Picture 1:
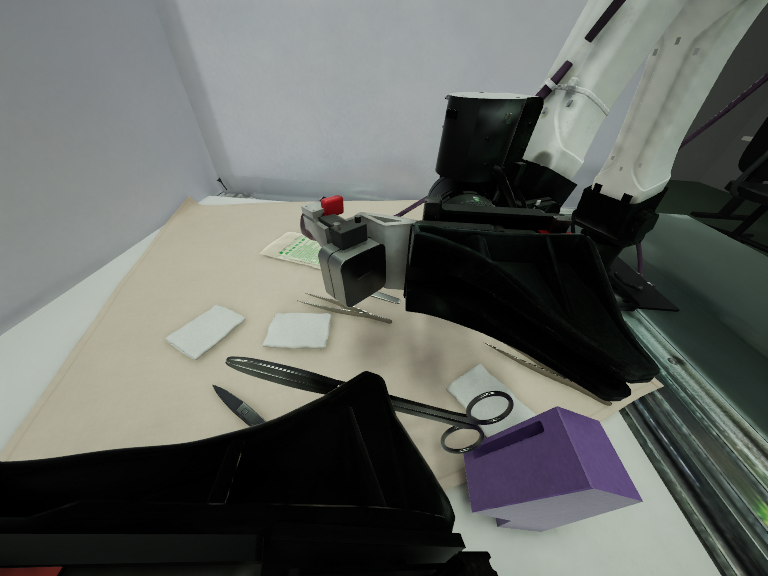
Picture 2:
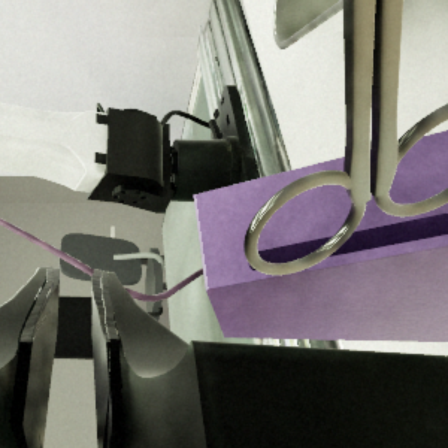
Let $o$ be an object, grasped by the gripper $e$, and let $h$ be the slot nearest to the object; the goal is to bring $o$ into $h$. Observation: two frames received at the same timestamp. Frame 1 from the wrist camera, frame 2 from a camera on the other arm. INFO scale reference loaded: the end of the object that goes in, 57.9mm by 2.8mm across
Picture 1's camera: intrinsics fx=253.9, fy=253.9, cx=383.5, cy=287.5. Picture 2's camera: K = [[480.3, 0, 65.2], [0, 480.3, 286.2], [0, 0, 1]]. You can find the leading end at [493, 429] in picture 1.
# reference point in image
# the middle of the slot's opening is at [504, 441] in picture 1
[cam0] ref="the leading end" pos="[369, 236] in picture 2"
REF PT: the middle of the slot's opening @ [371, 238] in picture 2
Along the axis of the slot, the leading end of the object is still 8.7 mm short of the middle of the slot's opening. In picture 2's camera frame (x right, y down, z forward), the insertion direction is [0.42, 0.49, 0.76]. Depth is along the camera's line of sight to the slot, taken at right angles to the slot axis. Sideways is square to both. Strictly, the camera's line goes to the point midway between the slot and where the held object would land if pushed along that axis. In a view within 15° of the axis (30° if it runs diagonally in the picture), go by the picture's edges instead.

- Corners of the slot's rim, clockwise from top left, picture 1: [472, 449], [540, 419], [545, 431], [473, 459]
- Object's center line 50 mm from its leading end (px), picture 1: [429, 412]
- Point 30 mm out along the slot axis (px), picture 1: [465, 430]
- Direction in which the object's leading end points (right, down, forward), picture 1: [0.88, 0.36, 0.30]
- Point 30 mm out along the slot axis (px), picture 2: [381, 158]
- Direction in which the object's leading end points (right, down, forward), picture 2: [0.45, 0.53, 0.72]
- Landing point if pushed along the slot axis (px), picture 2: [367, 255]
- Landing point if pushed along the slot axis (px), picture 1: [504, 432]

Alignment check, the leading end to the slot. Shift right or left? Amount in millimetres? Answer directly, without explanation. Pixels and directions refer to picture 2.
Right, 0.5 mm

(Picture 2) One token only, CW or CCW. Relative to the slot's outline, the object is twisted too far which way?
CCW

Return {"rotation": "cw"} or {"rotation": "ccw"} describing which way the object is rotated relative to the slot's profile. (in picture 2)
{"rotation": "ccw"}

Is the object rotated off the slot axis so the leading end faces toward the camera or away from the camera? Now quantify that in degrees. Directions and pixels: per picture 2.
Toward, 2.3°

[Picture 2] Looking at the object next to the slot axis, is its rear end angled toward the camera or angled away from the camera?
Away

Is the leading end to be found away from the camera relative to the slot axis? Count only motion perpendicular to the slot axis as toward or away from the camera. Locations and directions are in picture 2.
No

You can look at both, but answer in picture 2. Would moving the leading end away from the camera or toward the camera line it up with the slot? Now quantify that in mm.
Away, 5.4 mm

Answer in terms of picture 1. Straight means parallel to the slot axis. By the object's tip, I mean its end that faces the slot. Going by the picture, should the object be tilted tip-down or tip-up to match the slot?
tip-down

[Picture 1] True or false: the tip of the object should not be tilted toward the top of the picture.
True
